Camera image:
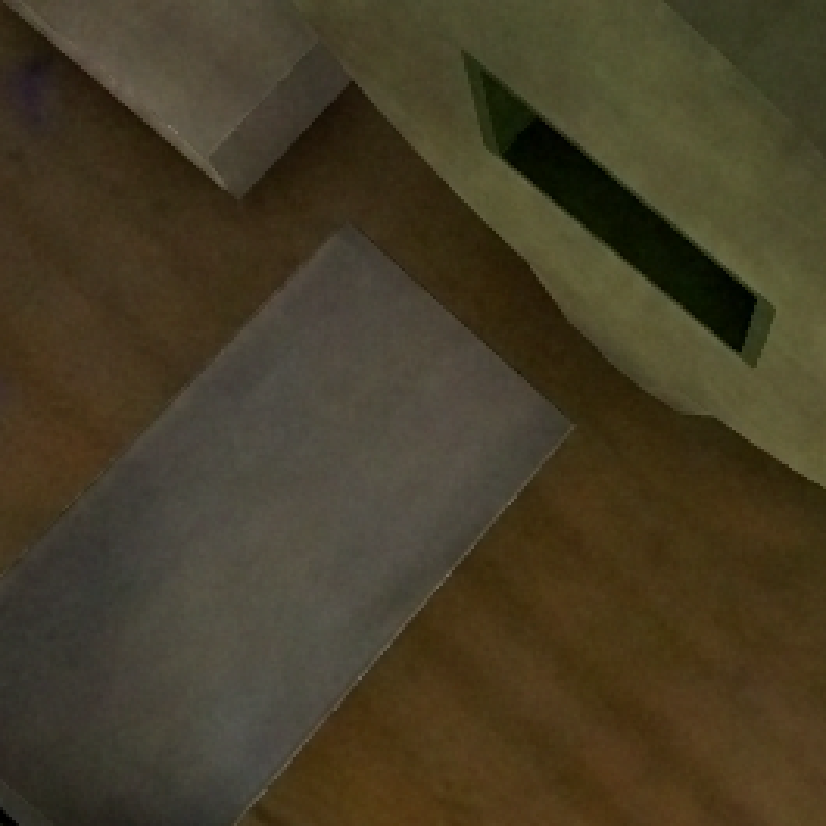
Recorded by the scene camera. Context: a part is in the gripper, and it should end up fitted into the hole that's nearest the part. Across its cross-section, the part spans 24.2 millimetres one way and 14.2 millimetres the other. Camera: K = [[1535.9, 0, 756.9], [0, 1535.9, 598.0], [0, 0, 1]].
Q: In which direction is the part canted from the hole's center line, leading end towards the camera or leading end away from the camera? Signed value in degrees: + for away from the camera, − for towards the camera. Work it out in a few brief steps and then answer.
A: If it were straight, the part would be seen about 84° from end-on
It's seen about 73° from end-on
Its rear end leans 84 - 73 = 11° towards the camera, so its leading end points away from the camera
So: +11
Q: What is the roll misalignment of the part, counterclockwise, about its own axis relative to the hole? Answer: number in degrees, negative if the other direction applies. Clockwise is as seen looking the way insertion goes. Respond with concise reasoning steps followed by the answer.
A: Across its leading end, its midline runs from x=335, y=242 to x=556, y=439
Matched to the hole, that would run from x=335, y=254 to x=561, y=430
So it's rolled about 13° clockwise
So: -13
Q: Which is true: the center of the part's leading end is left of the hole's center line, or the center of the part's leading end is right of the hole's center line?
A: left
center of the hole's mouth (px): x=619, y=221
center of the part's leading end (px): x=448, y=342
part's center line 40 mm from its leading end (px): x=115, y=711
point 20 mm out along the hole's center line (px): x=468, y=396
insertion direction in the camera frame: [0.63, -0.77, 0.12]
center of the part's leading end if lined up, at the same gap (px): x=486, y=375
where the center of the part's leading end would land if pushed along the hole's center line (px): x=582, y=189
